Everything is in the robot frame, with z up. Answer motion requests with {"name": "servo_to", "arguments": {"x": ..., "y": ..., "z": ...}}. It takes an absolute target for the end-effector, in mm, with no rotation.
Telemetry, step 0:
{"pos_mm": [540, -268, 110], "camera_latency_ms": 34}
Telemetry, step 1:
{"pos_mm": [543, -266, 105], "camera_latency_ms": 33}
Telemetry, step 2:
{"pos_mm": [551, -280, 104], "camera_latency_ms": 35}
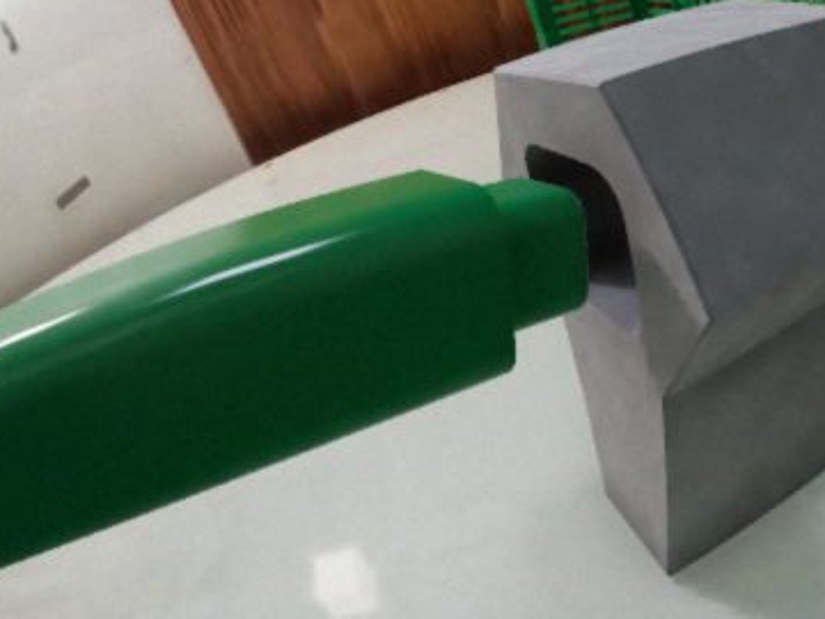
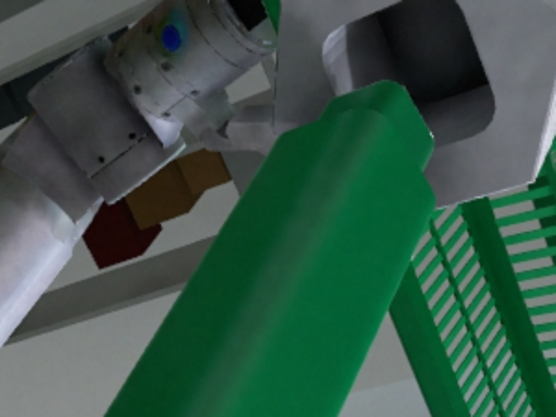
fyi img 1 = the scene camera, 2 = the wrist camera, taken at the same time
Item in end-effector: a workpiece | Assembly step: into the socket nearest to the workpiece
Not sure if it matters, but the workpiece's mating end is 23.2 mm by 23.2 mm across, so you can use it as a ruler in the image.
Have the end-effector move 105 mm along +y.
{"name": "servo_to", "arguments": {"x": 551, "y": -175, "z": 104}}
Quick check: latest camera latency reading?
35 ms
